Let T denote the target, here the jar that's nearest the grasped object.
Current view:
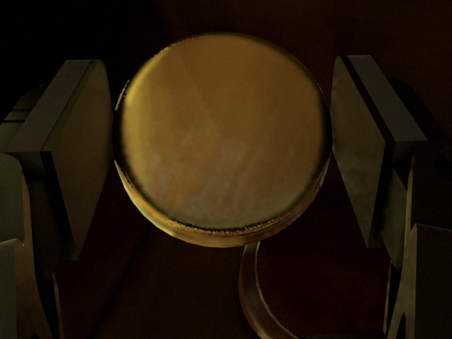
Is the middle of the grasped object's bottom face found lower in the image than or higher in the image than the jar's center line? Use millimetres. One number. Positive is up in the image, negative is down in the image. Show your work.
Leading end at (224, 141), jar at (340, 260)
Gap along the axis ≈ 18.3 mm
Pushed straight on, it lands at (224, 165)
Its miss has a component of 93.3 px up in the image
Scale that way ≈ 3.65 px/mm
Offset = 93.3 / 3.65 = 25.6 mm
Final answer: 25.6

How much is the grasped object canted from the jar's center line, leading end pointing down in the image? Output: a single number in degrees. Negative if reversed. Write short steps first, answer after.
Leading end at (224, 141)
10 mm back along its center line: (223, 125)
If it were straight, that would be at (223, 124)
The difference has a component of 0.8 px down in the image
At about 4.12 px/mm, that's 0.8 / 4.12 = 0.2 mm
Its rear end leans asin(0.2 / 10) = 1° that way, so its leading end points up in the image
Final answer: -1

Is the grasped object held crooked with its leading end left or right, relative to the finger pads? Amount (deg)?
0°

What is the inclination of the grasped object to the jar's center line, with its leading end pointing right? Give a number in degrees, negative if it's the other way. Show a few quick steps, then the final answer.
Leading end at (224, 141)
10 mm back along its center line: (223, 125)
If it were straight, that would be at (223, 124)
The difference has a component of 0.3 px left
At about 4.49 px/mm, that's 0.3 / 4.49 = 0.1 mm
Its rear end leans asin(0.1 / 10) = 1° that way, so its leading end points right
Final answer: 1
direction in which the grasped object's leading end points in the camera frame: [-0.05, 0.34, 0.94]
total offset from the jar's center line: 40.1 mm
